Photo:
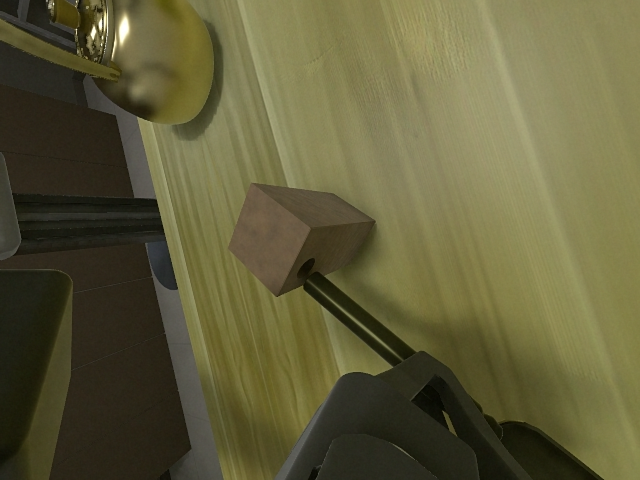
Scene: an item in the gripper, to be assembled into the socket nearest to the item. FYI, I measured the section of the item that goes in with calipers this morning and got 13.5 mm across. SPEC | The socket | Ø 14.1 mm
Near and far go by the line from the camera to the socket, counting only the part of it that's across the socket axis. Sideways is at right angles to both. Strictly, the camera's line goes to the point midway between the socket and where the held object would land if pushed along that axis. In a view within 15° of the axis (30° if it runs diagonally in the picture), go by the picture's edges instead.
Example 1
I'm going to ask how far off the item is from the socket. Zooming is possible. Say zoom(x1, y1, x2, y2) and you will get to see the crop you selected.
zoom(280, 220, 400, 340)
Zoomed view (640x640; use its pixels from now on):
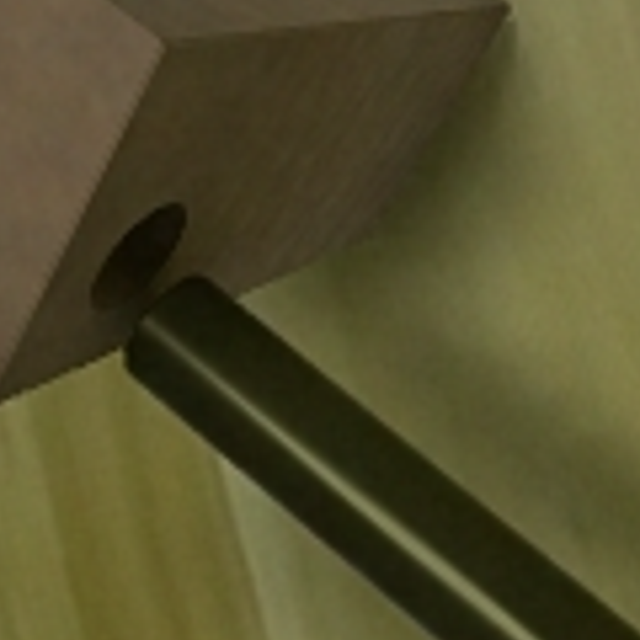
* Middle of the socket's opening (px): [139, 258]
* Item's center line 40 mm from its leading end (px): [464, 572]
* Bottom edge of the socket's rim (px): [93, 311]
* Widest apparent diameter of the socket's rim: 139 px
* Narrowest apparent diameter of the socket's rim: 50 px
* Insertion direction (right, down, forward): [-0.73, -0.56, 0.39]
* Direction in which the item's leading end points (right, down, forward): [-0.72, -0.51, 0.47]
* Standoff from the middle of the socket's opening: 3.2 mm
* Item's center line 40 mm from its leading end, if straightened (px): [460, 583]
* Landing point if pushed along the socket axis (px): [143, 303]
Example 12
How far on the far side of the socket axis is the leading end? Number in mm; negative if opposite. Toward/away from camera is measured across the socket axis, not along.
9.9
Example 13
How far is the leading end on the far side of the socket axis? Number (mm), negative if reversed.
9.9
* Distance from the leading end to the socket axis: 10.4 mm
